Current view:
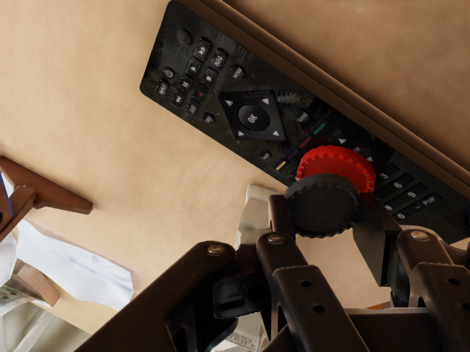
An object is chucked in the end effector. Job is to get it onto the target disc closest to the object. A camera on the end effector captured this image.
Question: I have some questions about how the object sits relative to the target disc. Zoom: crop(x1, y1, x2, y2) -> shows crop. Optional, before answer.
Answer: crop(260, 120, 410, 270)
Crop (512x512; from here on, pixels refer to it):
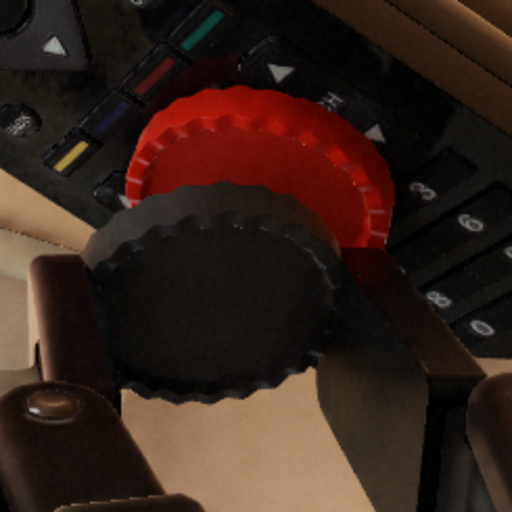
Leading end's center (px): (202, 279)
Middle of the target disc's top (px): (251, 213)
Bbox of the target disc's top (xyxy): [124, 118, 386, 298]
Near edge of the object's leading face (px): (223, 177)
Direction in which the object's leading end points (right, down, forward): [0.01, -0.65, 0.76]
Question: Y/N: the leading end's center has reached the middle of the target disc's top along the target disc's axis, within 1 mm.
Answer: No
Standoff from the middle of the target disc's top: 11.5 mm
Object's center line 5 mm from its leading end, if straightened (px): (193, 310)
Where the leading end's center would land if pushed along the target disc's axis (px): (223, 213)
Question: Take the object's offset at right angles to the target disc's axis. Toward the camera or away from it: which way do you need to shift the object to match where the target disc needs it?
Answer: Toward
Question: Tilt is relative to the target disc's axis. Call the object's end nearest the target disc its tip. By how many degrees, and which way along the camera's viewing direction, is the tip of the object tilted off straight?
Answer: 9° away from the camera
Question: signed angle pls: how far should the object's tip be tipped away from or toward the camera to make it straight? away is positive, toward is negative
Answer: -9°
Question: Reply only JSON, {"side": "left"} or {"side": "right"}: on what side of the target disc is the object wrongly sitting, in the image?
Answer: {"side": "left"}
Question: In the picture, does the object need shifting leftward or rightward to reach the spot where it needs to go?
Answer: It needs shifting rightward.
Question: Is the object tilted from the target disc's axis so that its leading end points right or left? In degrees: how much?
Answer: Left, 20 deg
